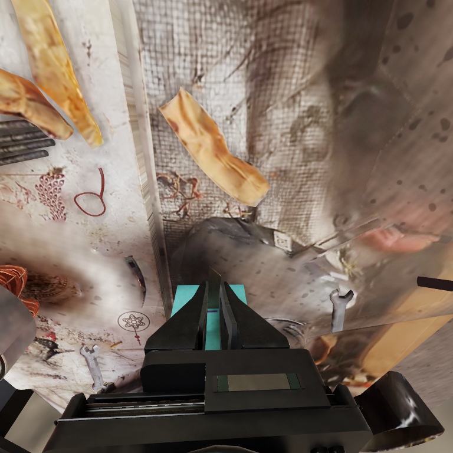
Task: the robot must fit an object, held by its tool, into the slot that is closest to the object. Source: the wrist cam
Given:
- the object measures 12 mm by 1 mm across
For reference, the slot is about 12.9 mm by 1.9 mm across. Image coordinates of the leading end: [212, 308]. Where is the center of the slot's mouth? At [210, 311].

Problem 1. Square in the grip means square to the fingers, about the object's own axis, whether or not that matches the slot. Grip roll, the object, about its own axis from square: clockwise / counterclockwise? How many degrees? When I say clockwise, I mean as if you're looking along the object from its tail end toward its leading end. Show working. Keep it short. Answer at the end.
Across its leading end, its midline runs from [205, 308] to [218, 308]
Square in the fingers, that would run from [205, 308] to [218, 308]
So it's rolled about 0°
So: 0°
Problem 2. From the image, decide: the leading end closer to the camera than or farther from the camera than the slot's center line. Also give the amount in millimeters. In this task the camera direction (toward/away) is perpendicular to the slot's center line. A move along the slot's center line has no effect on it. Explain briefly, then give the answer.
Leading end at [212, 308], slot at [210, 311]
Gap along the axis ≈ 1.2 mm
Pushed straight in, it lands at [212, 309]
Its miss has a component of 2.3 px farther from the camera
Scale that way ≈ 0.92 px/mm
Offset = 2.3 / 0.92 = 2.5 mm
So: 2.5 mm farther
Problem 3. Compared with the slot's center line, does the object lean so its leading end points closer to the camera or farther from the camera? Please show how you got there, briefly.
If it were straight, the object would be seen about 37° from end-on
It's seen about 26° from end-on
Its tail end leans 37 - 26 = 11° closer to the camera, so its leading end points farther from the camera
So: farther
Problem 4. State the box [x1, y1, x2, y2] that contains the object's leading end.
[205, 307, 218, 308]
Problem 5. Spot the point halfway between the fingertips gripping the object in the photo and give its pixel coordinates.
[214, 286]
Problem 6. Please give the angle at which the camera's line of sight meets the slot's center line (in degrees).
36
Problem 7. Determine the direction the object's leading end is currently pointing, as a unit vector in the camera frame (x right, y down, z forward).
[-0.07, 0.75, 0.66]
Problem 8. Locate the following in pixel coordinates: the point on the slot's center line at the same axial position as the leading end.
[210, 310]
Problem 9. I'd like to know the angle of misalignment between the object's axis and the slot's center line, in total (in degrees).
11
